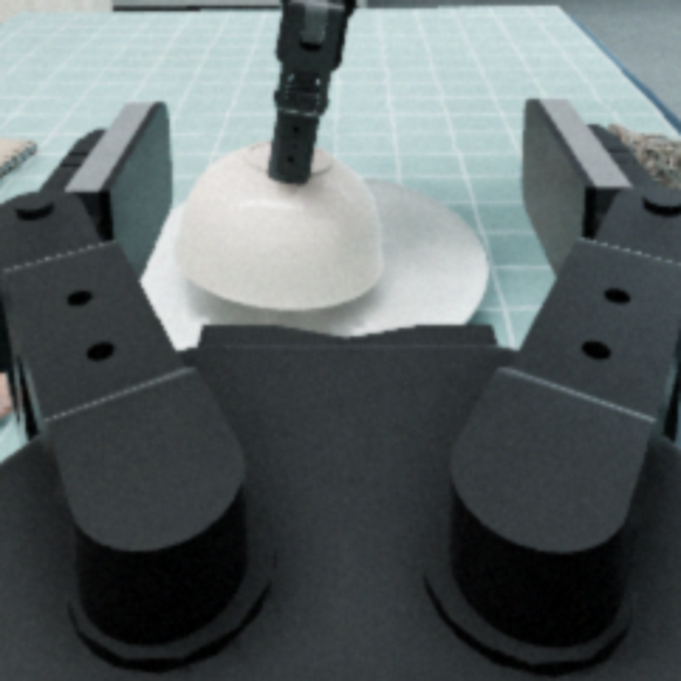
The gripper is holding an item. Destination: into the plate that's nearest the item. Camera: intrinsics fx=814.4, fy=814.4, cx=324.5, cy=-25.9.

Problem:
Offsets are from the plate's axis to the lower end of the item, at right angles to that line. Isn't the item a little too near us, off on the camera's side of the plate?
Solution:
Yes
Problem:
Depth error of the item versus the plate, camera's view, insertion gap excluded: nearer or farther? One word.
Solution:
nearer
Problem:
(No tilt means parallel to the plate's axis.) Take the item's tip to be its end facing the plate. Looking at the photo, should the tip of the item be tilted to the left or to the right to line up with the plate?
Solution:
To the right.
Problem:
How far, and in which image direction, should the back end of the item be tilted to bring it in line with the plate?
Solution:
7° to the left
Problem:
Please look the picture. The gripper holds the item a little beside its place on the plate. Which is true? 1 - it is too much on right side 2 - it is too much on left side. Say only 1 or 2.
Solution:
2
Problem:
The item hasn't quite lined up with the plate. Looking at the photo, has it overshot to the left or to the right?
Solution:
It has overshot to the left.
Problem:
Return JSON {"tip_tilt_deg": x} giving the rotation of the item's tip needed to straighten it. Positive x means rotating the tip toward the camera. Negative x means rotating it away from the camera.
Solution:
{"tip_tilt_deg": -4}
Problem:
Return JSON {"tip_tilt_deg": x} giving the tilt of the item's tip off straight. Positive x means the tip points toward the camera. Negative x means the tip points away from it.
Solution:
{"tip_tilt_deg": 4}
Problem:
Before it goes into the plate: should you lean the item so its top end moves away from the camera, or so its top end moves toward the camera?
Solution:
toward
